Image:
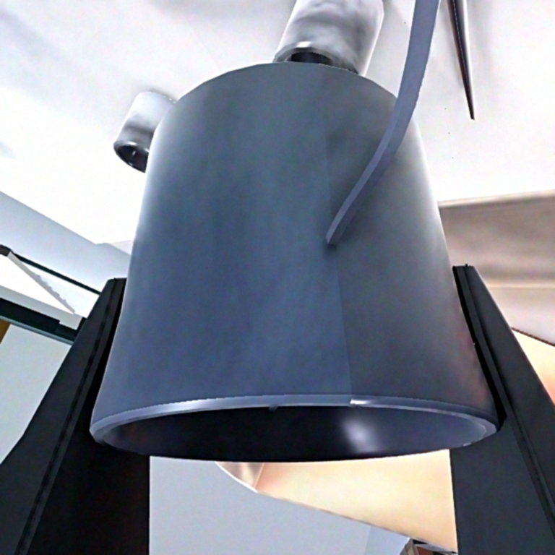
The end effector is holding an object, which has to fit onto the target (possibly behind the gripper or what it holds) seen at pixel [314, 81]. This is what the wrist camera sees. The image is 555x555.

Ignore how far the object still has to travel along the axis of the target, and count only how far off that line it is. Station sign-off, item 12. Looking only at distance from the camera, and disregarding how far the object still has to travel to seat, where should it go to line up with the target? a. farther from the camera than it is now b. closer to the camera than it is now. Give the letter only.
b
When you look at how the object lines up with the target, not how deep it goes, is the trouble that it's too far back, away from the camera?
Yes
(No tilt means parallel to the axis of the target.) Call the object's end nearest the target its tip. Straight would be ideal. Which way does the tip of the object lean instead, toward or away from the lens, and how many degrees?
Away from the lens, 12.7°
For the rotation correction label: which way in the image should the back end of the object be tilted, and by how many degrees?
Left, 16.5°
